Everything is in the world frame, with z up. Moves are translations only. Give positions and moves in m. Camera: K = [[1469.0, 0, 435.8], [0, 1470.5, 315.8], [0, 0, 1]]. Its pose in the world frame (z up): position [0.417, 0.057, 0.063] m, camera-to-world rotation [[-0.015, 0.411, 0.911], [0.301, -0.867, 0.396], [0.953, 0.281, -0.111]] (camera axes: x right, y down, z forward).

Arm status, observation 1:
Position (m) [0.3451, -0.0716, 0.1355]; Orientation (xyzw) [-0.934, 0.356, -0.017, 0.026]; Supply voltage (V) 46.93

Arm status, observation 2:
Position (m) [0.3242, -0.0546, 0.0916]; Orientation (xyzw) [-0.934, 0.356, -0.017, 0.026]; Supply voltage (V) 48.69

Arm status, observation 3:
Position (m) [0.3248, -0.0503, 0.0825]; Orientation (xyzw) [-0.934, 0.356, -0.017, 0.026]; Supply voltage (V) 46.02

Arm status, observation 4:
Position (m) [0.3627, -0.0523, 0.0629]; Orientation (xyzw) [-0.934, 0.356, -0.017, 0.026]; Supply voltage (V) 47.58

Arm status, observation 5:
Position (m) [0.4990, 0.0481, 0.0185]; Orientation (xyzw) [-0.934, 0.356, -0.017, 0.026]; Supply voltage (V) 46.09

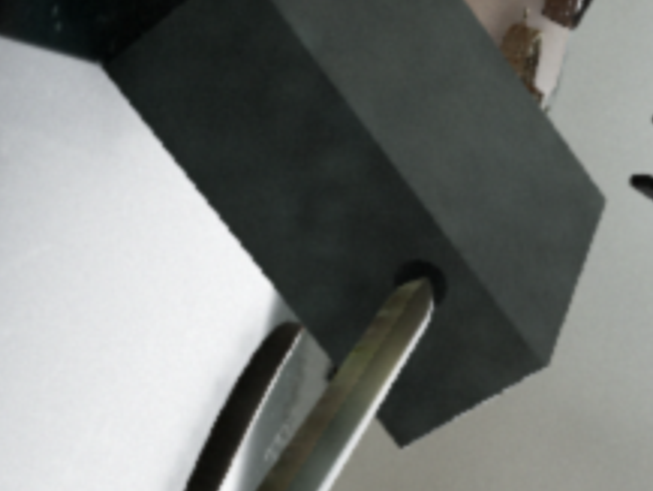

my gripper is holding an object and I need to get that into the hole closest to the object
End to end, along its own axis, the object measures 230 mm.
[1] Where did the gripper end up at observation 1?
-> [0.3451, -0.0716, 0.1355]

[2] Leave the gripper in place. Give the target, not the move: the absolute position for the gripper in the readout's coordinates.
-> [0.4990, 0.0481, 0.0185]

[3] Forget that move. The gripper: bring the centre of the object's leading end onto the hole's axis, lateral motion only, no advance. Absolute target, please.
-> [0.5002, 0.0472, 0.0177]
